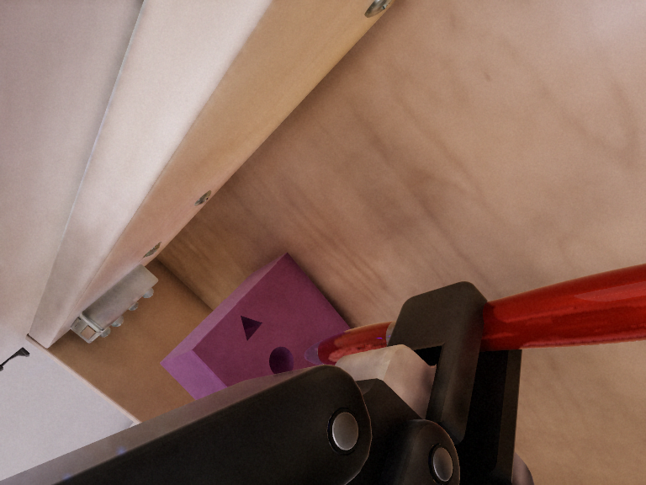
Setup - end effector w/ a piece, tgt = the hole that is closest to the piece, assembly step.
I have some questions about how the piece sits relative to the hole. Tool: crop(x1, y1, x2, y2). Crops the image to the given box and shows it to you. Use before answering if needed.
crop(240, 270, 410, 440)
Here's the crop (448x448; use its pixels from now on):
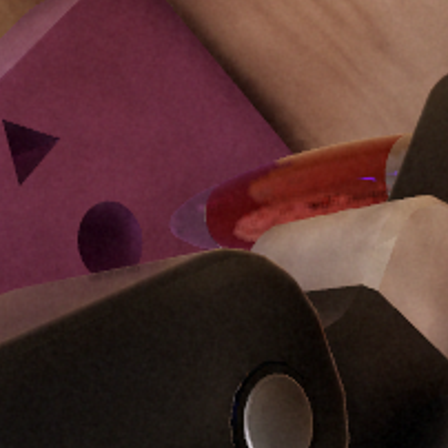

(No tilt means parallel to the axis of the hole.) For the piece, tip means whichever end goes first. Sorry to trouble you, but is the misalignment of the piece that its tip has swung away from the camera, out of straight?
Yes

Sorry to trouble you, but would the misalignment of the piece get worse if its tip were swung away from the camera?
Yes

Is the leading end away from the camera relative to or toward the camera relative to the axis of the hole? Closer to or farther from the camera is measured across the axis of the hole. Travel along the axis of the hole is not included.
Toward

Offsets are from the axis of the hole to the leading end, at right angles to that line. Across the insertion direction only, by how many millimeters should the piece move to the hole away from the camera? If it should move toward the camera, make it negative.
+2.0 mm
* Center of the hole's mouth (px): [111, 240]
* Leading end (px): [178, 224]
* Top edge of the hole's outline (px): [104, 201]
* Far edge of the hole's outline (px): [142, 233]
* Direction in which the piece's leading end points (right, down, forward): [-0.56, 0.33, 0.76]
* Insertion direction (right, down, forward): [-0.63, 0.36, 0.69]
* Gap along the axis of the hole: 22.4 mm
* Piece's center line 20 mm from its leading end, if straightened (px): [263, 205]
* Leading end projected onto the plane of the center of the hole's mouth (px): [101, 242]
